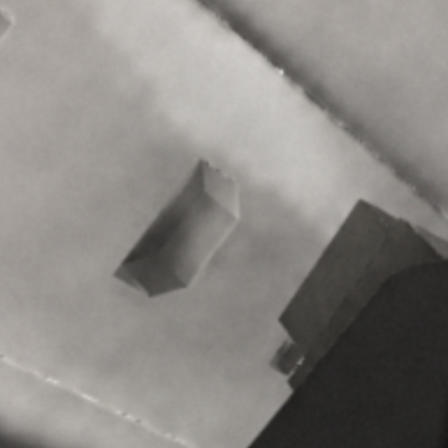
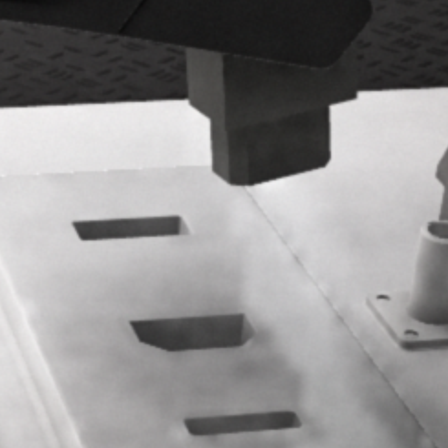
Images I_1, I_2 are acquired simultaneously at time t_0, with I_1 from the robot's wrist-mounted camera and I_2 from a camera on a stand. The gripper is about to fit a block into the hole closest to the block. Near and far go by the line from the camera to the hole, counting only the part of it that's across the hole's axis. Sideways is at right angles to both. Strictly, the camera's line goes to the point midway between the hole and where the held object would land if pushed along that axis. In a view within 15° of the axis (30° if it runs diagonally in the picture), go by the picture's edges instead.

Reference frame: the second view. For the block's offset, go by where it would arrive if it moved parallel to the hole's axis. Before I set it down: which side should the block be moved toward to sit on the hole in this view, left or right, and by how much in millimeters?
Left, 9 millimeters
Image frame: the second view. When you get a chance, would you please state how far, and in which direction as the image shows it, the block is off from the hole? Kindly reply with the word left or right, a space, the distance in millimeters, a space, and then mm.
right 9 mm
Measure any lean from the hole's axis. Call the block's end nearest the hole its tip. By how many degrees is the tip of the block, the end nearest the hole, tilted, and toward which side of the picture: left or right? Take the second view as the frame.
7.7° to the right
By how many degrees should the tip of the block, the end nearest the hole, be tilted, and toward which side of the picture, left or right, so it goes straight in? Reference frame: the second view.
7.7° to the left
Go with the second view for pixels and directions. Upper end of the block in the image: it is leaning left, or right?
left
